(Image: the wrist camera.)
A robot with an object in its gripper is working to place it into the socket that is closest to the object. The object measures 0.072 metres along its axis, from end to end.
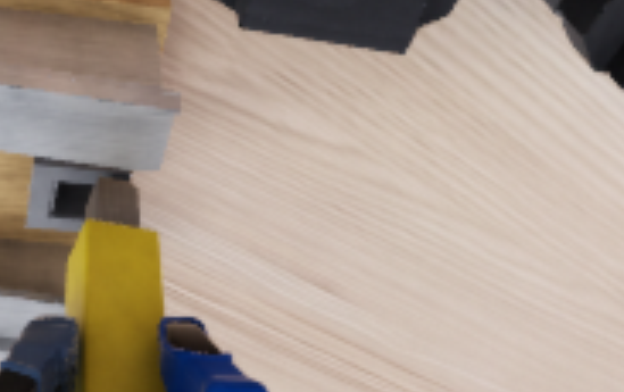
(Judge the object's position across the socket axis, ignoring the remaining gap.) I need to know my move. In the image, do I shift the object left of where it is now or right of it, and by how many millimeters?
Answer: Left of it, 9.8 mm

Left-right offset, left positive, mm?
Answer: -9.8 mm

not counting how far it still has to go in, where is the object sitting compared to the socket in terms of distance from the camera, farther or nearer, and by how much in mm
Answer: nearer, 9.3 mm
